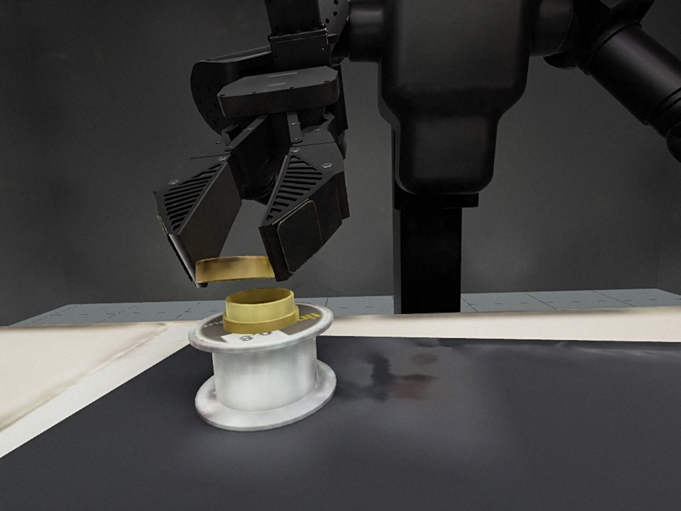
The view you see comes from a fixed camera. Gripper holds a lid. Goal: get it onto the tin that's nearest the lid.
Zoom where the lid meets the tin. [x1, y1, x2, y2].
[120, 190, 320, 390]
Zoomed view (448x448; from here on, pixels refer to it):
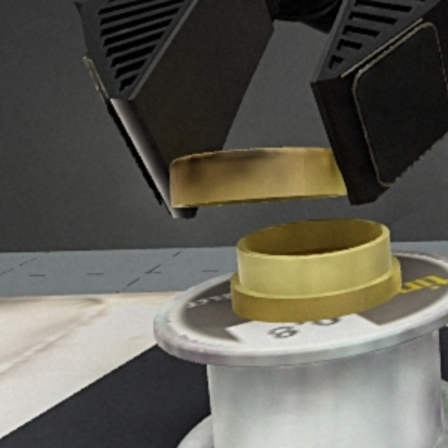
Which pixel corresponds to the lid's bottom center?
[262, 200]
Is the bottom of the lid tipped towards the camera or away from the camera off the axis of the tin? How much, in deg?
towards, 13 deg
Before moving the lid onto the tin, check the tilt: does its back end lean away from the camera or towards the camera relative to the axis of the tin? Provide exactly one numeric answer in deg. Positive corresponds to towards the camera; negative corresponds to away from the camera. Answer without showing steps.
-13
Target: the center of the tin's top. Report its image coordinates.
[314, 235]
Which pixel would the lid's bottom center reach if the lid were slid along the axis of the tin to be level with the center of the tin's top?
[265, 239]
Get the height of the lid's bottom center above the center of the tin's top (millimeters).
7 mm
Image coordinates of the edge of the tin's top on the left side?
[235, 244]
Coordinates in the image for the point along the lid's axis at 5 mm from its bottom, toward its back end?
[261, 172]
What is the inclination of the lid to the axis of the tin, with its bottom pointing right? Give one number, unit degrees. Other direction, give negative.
-1
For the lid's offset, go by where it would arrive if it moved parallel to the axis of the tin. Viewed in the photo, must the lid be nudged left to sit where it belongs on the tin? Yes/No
No
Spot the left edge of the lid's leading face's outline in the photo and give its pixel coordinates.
[171, 207]
